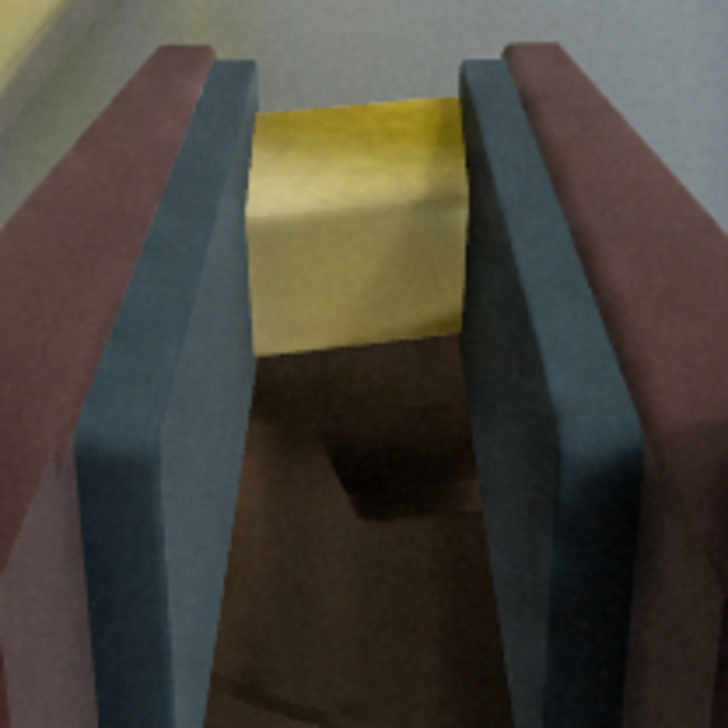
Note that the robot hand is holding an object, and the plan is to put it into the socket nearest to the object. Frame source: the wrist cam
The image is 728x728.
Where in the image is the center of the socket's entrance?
[476, 451]
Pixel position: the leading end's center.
[344, 293]
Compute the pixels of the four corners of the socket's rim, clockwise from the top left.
[308, 417], [575, 389], [655, 487], [360, 523]
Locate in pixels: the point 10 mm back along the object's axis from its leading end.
[349, 174]
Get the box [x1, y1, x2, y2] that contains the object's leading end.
[194, 228, 503, 366]
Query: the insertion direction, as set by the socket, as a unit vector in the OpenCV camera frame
[-0.02, 0.88, 0.47]
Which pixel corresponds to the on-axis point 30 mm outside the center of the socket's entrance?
[508, 38]
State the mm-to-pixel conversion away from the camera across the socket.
7.1
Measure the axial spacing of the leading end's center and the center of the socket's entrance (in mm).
9.8 mm
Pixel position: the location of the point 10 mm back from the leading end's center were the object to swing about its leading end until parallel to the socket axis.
[348, 161]
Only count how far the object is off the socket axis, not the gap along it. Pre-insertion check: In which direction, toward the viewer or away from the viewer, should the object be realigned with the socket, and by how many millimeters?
Toward the viewer, 4.7 mm
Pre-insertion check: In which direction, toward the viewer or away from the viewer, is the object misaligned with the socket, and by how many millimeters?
Away from the viewer, 4.7 mm
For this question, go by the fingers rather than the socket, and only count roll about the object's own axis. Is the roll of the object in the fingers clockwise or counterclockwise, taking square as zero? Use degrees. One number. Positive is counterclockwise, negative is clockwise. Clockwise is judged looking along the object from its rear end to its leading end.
13
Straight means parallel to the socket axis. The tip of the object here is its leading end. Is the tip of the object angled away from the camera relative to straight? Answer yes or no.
yes
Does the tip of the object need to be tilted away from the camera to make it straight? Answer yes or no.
no
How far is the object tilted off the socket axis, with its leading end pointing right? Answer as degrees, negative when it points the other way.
-1
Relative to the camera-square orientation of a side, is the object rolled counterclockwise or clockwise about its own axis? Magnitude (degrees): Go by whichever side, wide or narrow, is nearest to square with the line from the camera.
Counterclockwise, 15 deg
